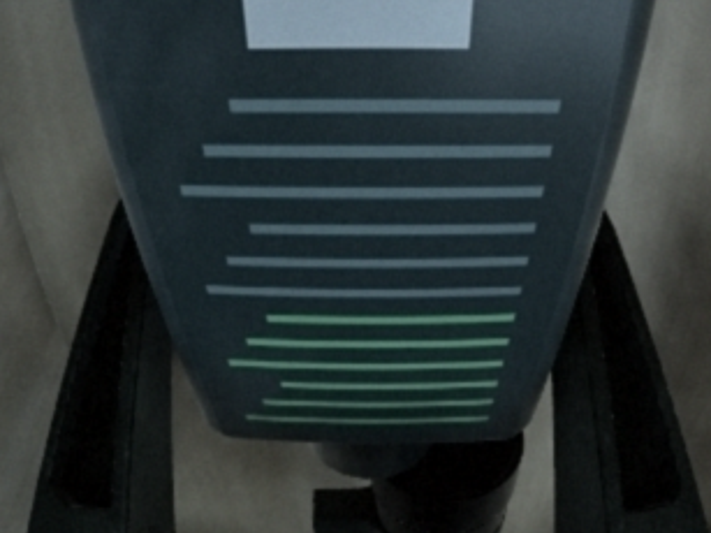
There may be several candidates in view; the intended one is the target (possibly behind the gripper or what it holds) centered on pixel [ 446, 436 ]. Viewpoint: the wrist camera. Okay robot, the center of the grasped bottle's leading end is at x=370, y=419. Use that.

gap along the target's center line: 5 mm

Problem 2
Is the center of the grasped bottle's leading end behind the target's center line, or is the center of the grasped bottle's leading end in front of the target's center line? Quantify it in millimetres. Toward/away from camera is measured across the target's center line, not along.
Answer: behind, 1 mm
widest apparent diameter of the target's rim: 138 px
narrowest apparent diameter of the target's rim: 105 px
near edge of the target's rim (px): x=448, y=494

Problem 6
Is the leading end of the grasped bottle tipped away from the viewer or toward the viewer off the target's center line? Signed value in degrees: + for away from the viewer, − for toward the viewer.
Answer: 10

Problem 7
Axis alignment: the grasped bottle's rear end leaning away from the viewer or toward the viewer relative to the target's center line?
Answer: toward
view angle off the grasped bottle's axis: 29°
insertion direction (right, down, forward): [0.01, 0.91, 0.42]
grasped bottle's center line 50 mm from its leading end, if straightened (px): x=362, y=243

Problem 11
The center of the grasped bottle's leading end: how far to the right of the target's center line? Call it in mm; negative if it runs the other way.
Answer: -17

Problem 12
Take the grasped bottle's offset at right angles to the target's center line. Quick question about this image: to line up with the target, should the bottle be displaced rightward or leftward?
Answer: It should be displaced rightward.
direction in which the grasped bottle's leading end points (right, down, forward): [-0.01, 0.82, 0.57]
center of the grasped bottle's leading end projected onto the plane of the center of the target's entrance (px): x=370, y=432
